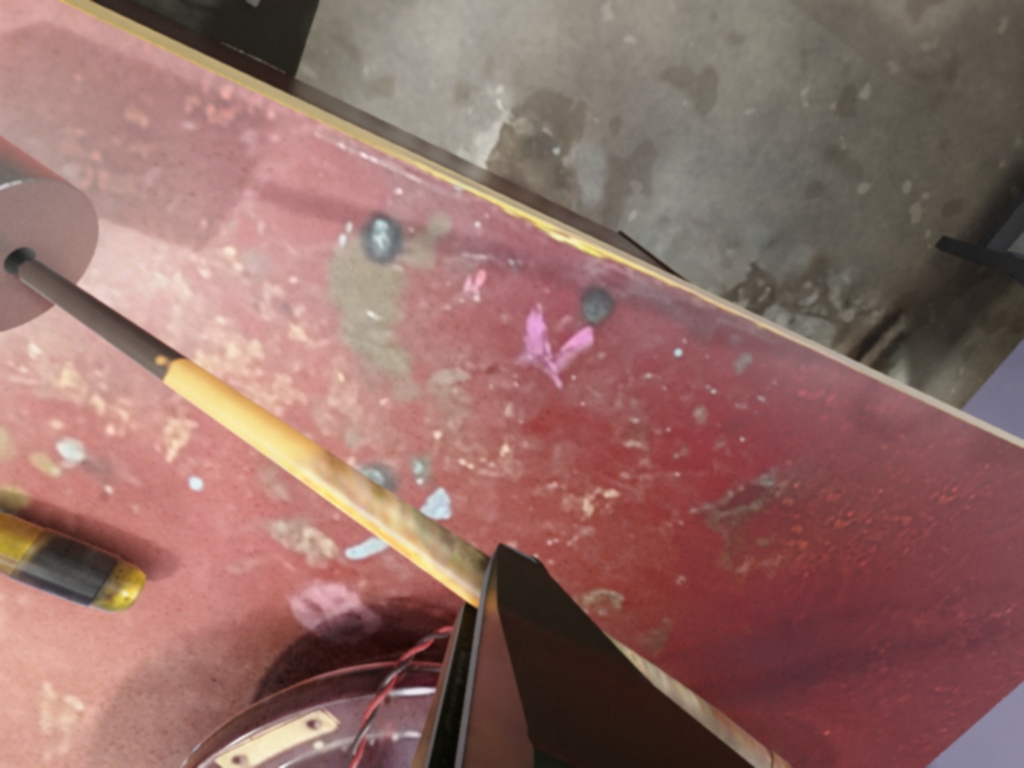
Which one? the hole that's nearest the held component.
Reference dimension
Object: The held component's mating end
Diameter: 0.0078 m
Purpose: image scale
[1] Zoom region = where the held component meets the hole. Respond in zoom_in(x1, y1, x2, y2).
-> zoom_in(0, 190, 160, 350)
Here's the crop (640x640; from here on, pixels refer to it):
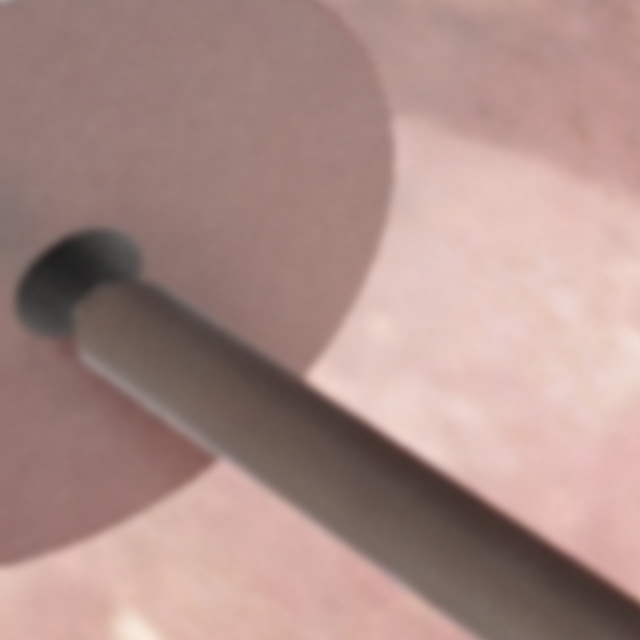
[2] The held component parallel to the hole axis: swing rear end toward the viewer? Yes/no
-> No
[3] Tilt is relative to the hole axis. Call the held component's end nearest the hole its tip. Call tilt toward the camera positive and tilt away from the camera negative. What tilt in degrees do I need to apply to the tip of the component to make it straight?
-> +7°
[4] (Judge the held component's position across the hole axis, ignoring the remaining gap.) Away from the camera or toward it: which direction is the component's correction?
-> Away from the camera.
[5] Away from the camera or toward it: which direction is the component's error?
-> Toward the camera.
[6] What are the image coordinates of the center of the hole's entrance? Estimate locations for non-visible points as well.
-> (79, 283)
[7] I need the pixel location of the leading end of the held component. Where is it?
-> (106, 309)
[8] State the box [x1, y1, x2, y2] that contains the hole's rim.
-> [13, 227, 142, 338]
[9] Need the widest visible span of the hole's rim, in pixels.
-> 142
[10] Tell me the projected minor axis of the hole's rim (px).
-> 93
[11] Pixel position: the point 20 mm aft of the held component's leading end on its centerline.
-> (336, 469)
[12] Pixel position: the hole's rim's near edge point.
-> (38, 255)
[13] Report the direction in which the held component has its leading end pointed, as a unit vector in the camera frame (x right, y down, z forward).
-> [-0.83, -0.54, 0.10]
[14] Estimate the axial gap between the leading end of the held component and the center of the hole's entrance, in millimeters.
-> 3.8
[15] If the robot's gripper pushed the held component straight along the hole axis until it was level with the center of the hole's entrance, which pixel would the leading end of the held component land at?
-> (58, 277)
